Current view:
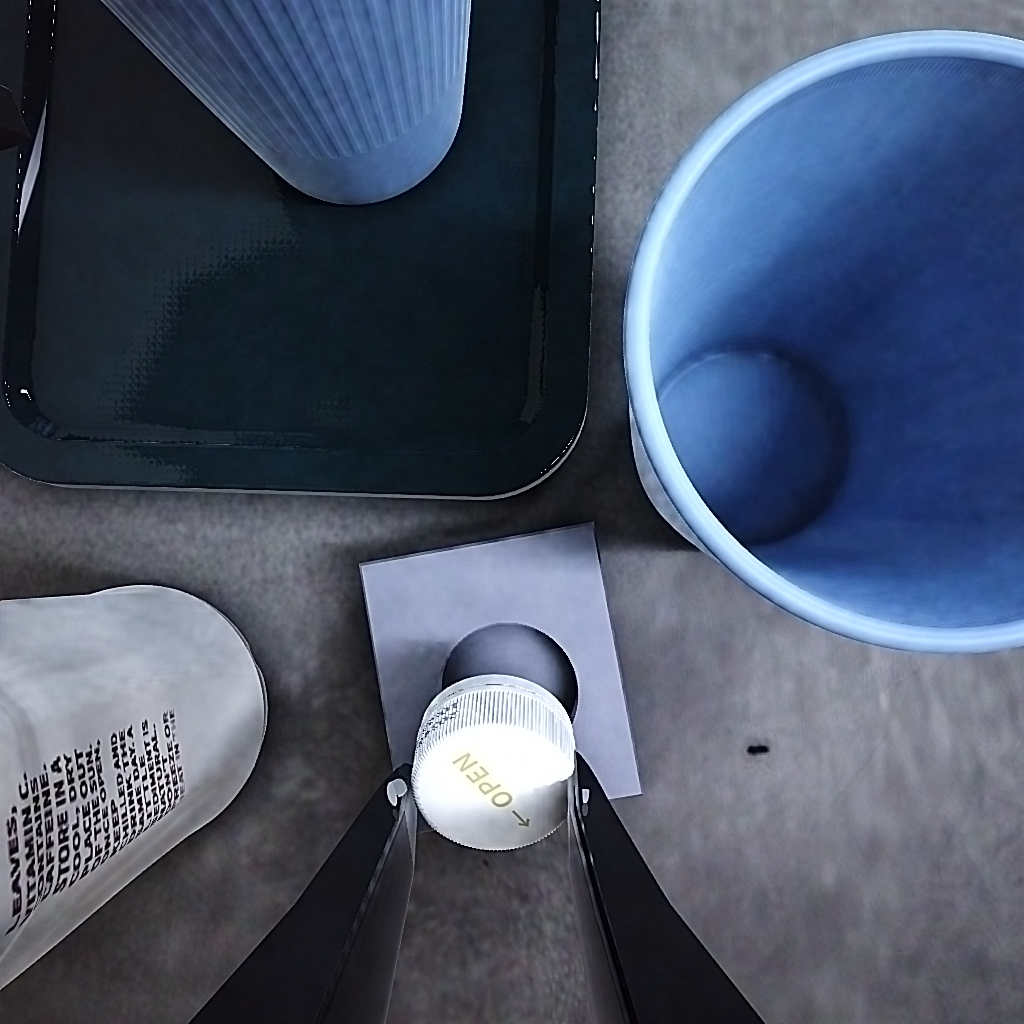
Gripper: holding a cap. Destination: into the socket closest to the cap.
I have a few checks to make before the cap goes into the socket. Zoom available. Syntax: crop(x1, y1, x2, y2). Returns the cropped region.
crop(320, 560, 660, 900)
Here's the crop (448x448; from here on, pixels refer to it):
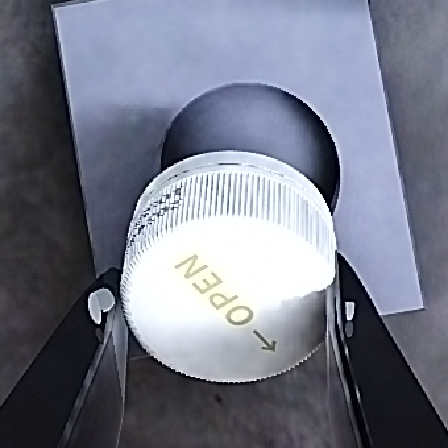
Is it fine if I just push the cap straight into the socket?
No. Swing the cap's tail end 28° toward the top of the picture, pivoting on its leading end. Move the cap 1 mm right and 5 mm toward the top of the picture. Then push it straight in.
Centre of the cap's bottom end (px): (232, 232)
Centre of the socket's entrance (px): (246, 176)
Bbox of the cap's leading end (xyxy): [132, 150, 332, 308]
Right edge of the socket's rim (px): (340, 176)
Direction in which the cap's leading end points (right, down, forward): [0.03, -0.42, 0.91]
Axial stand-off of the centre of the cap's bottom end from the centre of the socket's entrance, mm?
Hard to tell from nearly end-on: roughly 12 to 32 mm. A look from the side would settle it.
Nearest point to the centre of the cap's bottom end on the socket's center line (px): (241, 200)
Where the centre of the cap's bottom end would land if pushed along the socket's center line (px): (239, 204)
